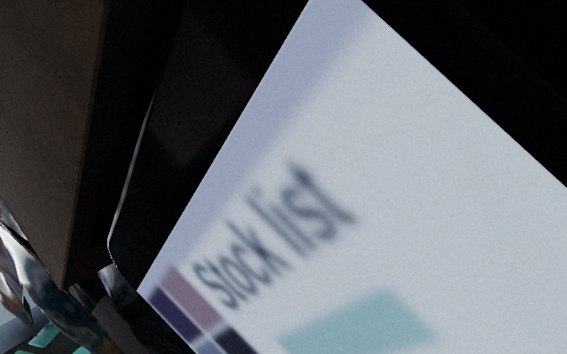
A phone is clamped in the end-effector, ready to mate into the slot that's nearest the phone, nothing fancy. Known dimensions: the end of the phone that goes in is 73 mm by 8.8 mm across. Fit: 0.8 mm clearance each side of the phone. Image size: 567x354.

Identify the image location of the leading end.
[151, 141]

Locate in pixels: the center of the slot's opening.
[146, 139]

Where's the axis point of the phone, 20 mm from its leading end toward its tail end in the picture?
[244, 234]

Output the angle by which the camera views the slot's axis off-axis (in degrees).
61

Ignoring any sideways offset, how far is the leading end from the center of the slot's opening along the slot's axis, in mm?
2.2 mm

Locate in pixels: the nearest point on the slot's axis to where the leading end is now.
[153, 149]

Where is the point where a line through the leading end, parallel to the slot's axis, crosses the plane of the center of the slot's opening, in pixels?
[143, 130]

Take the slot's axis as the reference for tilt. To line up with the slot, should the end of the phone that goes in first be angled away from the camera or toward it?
away

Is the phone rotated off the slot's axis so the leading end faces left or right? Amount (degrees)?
7° left

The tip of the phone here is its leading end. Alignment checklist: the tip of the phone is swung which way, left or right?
left

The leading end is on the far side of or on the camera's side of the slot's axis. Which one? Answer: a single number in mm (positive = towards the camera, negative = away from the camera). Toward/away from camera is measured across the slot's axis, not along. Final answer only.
2.7

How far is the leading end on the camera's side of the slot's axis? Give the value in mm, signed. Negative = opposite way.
2.7
